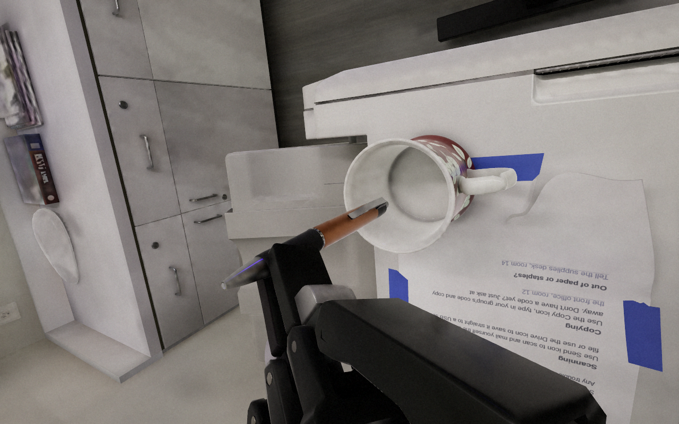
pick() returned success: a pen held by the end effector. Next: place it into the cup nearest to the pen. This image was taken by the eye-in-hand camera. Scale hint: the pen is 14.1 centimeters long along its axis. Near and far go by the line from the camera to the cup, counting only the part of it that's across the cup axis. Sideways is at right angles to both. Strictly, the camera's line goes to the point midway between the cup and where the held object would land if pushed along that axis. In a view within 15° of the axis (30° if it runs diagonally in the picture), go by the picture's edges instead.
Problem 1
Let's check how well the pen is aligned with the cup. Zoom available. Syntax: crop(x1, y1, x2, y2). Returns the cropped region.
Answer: crop(270, 70, 520, 320)
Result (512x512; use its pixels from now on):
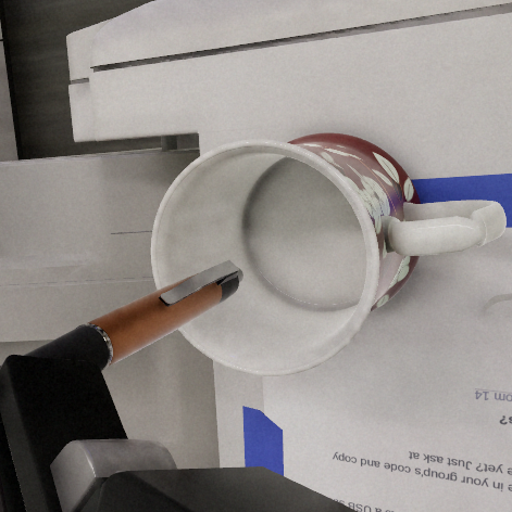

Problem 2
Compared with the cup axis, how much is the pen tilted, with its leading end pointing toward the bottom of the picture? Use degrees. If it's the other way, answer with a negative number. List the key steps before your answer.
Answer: Leading end at [235, 274]
50 mm back along its center line: [163, 311]
If it were straight, that would be at [164, 312]
The difference has a component of 1.4 px toward the top of the picture
At about 3.53 px/mm, that's 1.4 / 3.53 = 0.4 mm
Its rear end leans asin(0.4 / 50) = 0° that way
Answer: 0

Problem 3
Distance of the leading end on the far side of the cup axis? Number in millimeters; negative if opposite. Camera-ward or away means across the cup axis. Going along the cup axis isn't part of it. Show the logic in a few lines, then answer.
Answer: Leading end at [235, 274], cup at [255, 260]
Gap along the axis ≈ 30.7 mm
Pushed straight in, it lands at [268, 257]
Its miss has a component of 13.0 px to the near side
Scale that way ≈ 2.41 px/mm
Offset = 13.0 / 2.41 = 5.4 mm
Answer: -5.4

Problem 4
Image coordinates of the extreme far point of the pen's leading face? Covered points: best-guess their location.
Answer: [229, 278]

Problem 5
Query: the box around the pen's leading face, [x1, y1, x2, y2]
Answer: [228, 266, 243, 283]

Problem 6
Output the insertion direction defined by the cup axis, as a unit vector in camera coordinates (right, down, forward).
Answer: [0.52, -0.23, 0.82]

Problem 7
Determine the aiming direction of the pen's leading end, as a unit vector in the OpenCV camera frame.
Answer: [0.52, -0.23, 0.82]
